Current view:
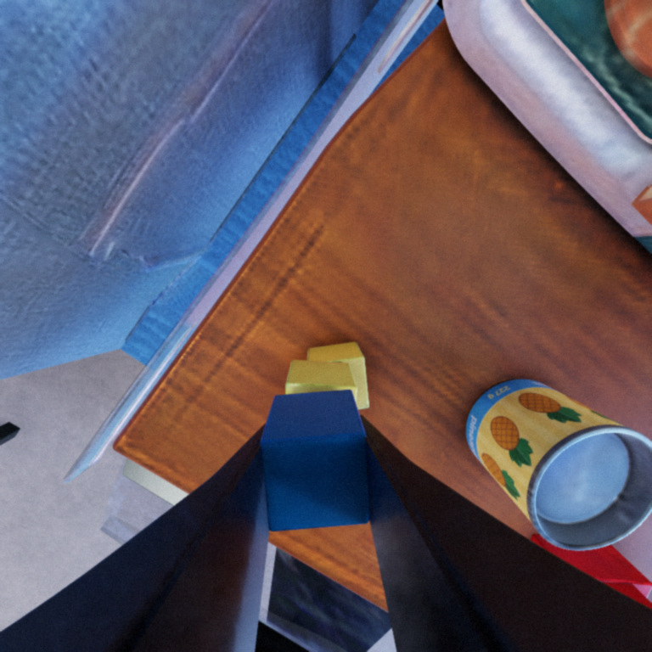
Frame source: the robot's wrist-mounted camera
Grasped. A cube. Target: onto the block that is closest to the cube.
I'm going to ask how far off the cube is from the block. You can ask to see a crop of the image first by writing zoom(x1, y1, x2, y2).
zoom(240, 340, 420, 520)
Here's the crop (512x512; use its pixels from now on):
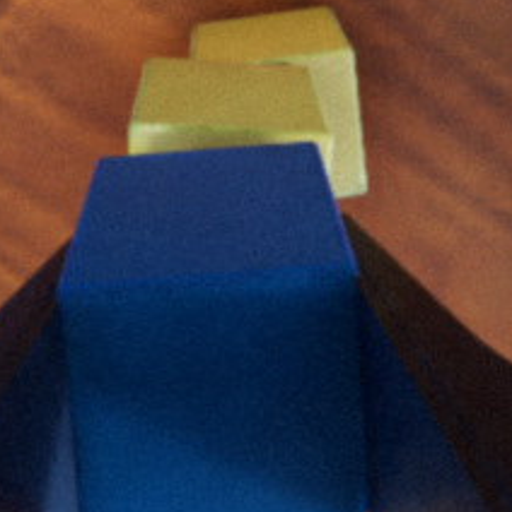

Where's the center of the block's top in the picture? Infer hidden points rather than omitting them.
(227, 226)

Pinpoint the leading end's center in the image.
(214, 250)

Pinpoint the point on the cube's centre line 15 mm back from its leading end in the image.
(216, 321)

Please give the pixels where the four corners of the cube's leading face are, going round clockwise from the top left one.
(95, 155), (317, 138), (327, 339), (117, 356)

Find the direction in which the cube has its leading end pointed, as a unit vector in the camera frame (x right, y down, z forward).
[-0.04, -0.20, 0.98]

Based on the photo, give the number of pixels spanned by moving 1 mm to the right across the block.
7.0

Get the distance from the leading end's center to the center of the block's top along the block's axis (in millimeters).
8.7

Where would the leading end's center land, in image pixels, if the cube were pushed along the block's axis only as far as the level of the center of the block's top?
(214, 215)

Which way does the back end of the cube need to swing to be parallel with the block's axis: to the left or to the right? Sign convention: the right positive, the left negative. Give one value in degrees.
0

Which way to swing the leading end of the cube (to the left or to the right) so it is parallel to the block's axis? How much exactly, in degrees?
0°

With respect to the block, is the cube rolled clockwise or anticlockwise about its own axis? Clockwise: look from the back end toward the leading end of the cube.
Anticlockwise

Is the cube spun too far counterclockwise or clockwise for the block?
Counterclockwise

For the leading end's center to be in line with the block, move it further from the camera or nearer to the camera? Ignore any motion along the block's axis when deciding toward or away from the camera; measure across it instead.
Further

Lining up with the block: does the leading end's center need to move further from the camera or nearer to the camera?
Further

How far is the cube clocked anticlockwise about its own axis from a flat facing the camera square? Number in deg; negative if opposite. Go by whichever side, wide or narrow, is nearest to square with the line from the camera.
3

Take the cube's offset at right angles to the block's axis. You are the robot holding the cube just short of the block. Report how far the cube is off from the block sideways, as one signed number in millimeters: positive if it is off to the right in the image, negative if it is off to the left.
-1.8 mm

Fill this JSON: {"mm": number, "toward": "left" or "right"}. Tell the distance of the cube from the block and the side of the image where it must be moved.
{"mm": 1.8, "toward": "right"}

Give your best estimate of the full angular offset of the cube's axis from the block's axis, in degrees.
1
